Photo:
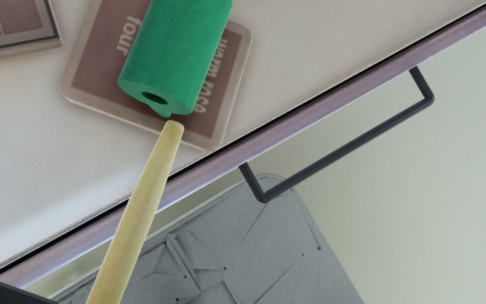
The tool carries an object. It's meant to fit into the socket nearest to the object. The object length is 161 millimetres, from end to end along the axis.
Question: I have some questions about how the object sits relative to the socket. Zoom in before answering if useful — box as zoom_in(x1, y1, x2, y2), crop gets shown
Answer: zoom_in(110, 70, 250, 210)
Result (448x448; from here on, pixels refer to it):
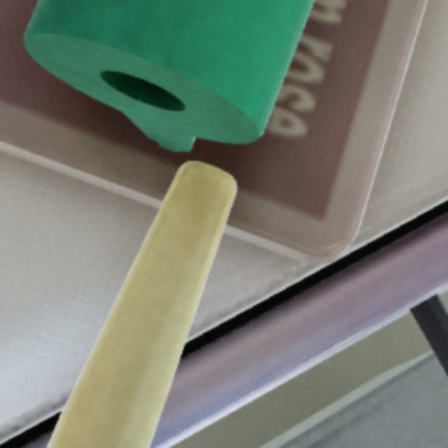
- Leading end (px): (211, 169)
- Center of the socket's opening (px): (142, 91)
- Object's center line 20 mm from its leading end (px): (148, 331)
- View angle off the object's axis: 79°
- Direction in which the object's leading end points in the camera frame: [0.33, -0.92, 0.19]
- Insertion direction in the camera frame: [0.33, -0.92, 0.20]
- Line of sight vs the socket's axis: 77°
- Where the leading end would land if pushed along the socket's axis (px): (228, 127)
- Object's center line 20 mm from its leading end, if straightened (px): (148, 331)
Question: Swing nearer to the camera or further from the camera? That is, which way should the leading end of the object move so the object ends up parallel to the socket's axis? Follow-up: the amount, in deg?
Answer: 0°
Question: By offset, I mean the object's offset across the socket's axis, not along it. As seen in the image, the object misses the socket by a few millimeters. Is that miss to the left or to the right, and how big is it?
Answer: To the right, 10.5 mm
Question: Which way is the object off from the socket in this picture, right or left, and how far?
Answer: Right, 10.5 mm
